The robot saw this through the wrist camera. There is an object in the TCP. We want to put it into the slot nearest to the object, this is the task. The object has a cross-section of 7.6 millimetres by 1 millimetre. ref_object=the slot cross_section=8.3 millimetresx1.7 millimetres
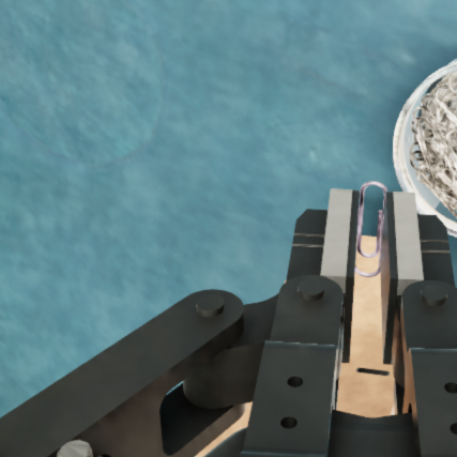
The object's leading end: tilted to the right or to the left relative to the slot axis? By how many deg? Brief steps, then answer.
Leading end at (366, 276)
20 mm back along its center line: (370, 212)
If it were straight, that would be at (362, 208)
The difference has a component of 8.4 px to the right
At about 4.27 px/mm, that's 8.4 / 4.27 = 2.0 mm
Its tail end leans asin(2.0 / 20) = 6° that way, so its leading end points to the left
So: 6 deg left
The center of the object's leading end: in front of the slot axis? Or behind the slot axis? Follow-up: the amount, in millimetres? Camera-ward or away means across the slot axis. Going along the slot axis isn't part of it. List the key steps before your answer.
Leading end at (366, 276), slot at (372, 371)
Gap along the axis ≈ 34.4 mm
Pushed straight in, it lands at (372, 379)
Its miss has a component of 8.2 px toward the viewer
Scale that way ≈ 2.57 px/mm
Offset = 8.2 / 2.57 = 3.2 mm
So: 3.2 mm in front
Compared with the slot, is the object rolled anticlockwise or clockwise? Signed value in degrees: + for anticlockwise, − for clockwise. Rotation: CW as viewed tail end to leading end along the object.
5
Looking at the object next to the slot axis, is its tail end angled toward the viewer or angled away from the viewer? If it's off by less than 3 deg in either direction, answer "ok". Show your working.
If it were straight, the object would be seen about 53° from end-on
It's seen about 49° from end-on
Its tail end leans 53 - 49 = 4° toward the viewer, so its leading end points away from the viewer
So: toward
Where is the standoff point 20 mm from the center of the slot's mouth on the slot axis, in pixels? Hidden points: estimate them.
(369, 313)
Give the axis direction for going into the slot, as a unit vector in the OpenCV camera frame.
[0.04, 0.84, 0.54]
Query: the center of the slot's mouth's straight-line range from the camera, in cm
25.3 cm
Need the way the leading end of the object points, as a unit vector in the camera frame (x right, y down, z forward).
[-0.06, 0.79, 0.61]
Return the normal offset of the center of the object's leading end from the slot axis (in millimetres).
3.2
